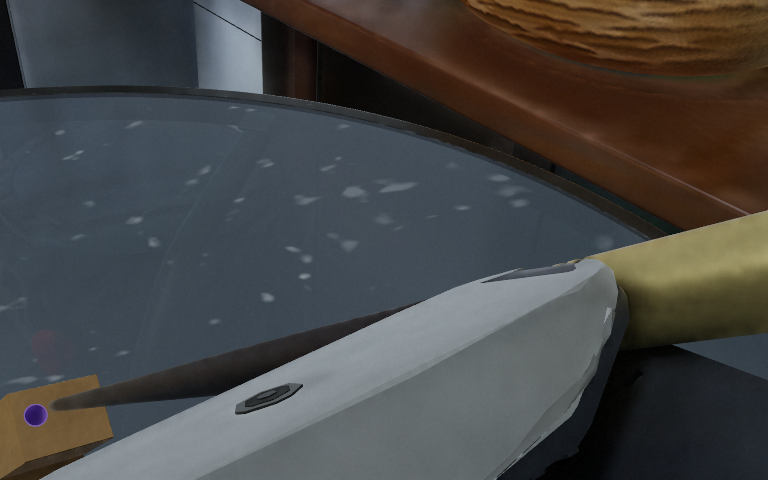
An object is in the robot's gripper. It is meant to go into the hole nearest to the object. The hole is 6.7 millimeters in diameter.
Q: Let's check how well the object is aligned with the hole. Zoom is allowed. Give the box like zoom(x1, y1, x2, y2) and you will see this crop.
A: zoom(0, 350, 130, 480)
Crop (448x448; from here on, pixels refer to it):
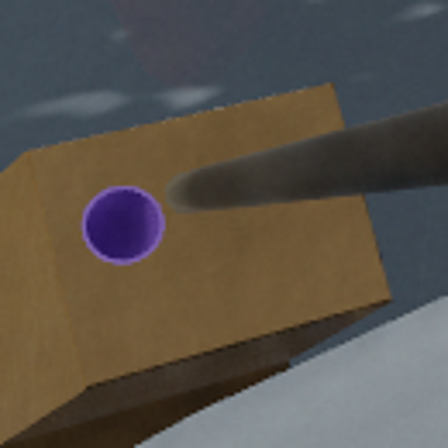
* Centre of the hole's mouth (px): (123, 224)
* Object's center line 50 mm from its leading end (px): (351, 161)
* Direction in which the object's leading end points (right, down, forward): [-0.59, 0.22, 0.78]
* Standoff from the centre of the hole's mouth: 24 mm
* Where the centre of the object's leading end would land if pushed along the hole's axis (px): (96, 257)
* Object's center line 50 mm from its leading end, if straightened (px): (408, 25)
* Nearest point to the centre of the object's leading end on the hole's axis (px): (211, 158)
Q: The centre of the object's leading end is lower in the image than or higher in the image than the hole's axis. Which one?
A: Lower
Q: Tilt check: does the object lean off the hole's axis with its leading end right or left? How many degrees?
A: Right, 2 degrees
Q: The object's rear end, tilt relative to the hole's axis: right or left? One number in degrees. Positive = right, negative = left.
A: -2
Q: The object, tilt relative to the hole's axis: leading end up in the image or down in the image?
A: Up
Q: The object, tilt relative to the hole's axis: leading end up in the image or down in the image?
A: Up
